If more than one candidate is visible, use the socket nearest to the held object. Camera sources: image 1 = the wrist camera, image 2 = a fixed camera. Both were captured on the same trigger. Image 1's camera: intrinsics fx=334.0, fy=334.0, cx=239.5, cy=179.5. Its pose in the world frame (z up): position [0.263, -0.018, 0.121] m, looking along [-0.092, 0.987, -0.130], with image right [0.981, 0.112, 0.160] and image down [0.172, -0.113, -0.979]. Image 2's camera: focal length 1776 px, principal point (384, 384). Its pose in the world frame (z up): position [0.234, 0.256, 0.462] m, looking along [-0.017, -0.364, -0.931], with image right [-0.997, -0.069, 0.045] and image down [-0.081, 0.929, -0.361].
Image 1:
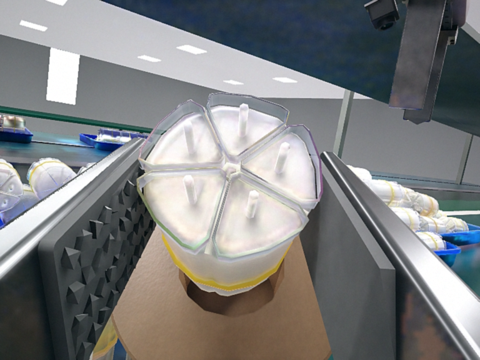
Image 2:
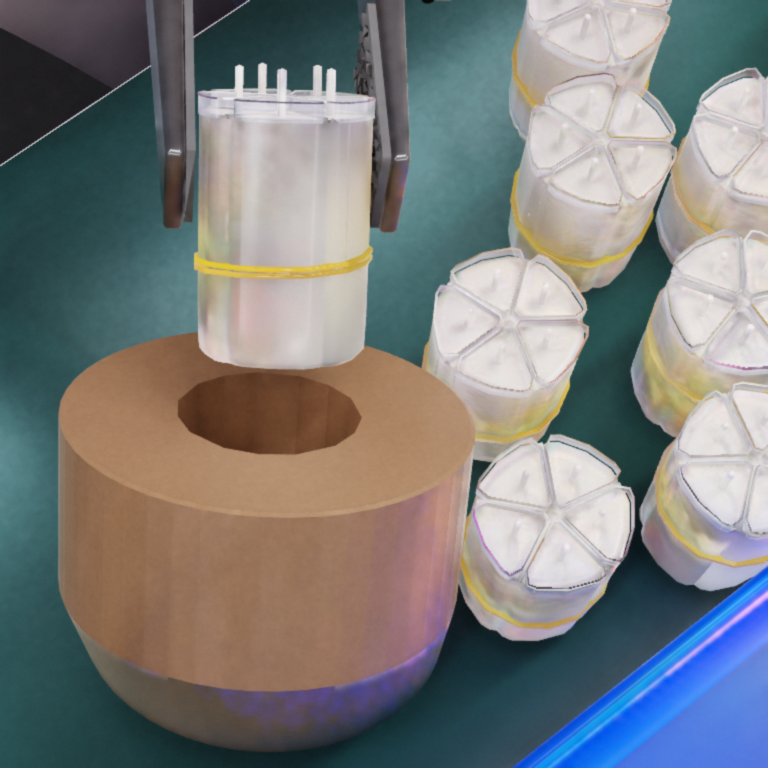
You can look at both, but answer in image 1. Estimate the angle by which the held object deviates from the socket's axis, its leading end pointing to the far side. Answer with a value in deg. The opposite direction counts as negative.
12

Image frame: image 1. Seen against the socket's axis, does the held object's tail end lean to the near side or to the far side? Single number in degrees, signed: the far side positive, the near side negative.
-12

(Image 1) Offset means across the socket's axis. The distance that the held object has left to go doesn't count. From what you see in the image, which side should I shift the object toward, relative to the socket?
The right

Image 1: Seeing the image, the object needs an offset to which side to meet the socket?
The right

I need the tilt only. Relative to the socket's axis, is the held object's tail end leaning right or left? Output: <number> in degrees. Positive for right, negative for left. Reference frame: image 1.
1

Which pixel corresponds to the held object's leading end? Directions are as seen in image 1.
(227, 242)

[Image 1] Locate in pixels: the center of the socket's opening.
(231, 261)

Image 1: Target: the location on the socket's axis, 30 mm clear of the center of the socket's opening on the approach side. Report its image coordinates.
(233, 222)

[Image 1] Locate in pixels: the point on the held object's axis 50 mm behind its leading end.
(230, 182)

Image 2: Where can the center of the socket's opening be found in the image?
(269, 411)

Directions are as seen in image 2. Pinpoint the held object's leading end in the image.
(280, 353)

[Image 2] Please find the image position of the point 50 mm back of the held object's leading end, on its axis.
(285, 135)

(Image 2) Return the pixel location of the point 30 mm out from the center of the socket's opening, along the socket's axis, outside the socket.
(276, 294)

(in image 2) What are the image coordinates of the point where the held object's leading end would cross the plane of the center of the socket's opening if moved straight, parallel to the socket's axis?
(276, 412)

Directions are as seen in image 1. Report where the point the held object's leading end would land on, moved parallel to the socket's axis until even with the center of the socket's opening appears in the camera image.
(227, 261)

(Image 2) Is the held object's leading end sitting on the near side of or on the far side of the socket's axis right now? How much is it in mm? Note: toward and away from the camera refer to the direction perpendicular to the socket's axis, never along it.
near side, 0.1 mm
